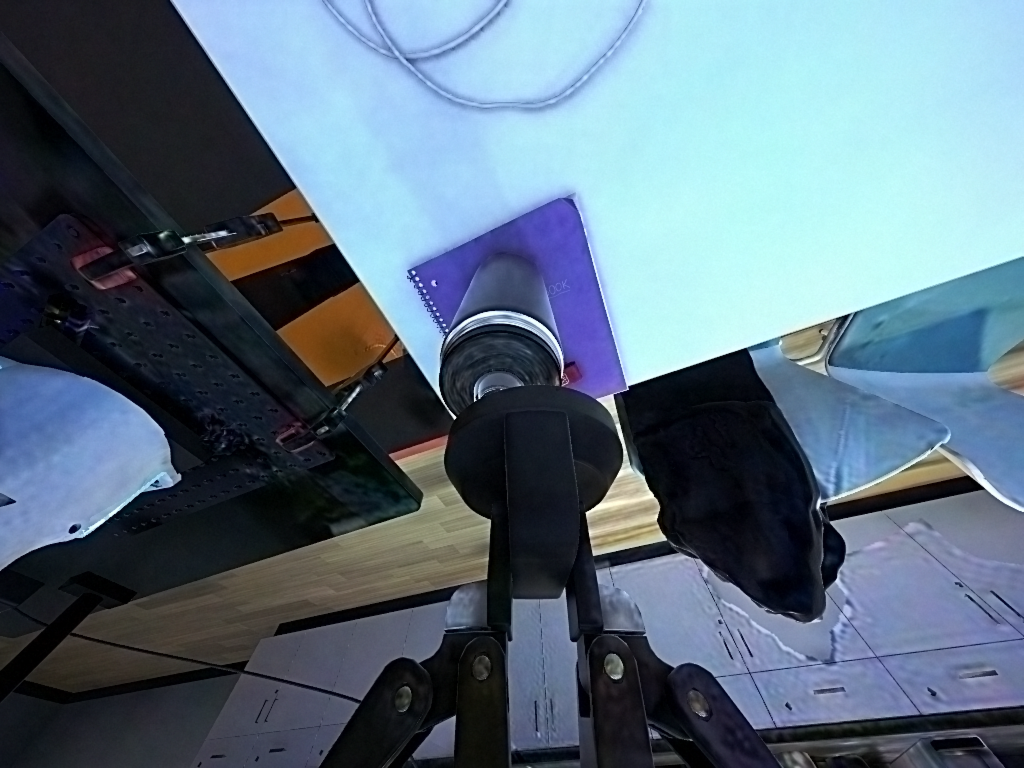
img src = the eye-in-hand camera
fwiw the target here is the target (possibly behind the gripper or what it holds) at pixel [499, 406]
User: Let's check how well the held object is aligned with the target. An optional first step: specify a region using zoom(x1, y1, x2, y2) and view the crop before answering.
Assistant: zoom(380, 280, 690, 590)
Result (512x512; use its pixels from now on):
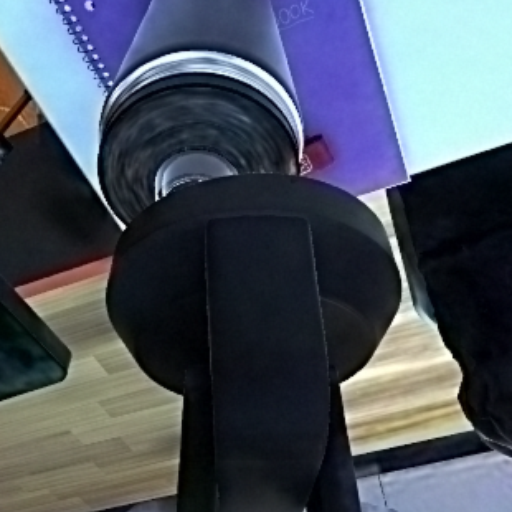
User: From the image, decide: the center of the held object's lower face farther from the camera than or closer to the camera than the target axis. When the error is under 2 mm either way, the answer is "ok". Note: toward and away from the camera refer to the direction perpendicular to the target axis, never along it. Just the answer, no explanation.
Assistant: closer
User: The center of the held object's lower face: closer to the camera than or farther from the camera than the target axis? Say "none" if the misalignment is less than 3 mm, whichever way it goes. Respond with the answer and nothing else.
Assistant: closer
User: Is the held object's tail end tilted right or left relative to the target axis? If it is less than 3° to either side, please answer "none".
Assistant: none
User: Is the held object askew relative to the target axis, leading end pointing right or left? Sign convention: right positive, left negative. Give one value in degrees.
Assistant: -1
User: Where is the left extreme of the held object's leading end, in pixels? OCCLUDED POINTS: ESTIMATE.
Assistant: (112, 272)
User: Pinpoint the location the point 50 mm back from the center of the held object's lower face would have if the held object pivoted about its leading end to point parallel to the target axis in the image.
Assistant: (260, 450)
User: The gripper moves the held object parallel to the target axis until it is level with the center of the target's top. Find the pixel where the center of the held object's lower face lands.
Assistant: (246, 201)
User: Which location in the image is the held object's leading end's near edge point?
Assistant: (258, 170)
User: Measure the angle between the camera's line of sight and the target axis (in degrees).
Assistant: 37°
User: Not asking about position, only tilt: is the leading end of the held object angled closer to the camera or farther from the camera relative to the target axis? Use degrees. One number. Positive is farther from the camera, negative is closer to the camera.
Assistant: -10
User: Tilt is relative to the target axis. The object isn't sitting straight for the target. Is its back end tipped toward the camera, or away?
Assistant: Away
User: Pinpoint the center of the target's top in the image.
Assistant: (196, 209)
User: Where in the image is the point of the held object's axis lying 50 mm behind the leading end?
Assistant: (263, 468)
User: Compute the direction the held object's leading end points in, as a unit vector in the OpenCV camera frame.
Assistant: [-0.01, -0.67, 0.74]
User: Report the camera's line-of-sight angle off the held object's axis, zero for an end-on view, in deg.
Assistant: 53°
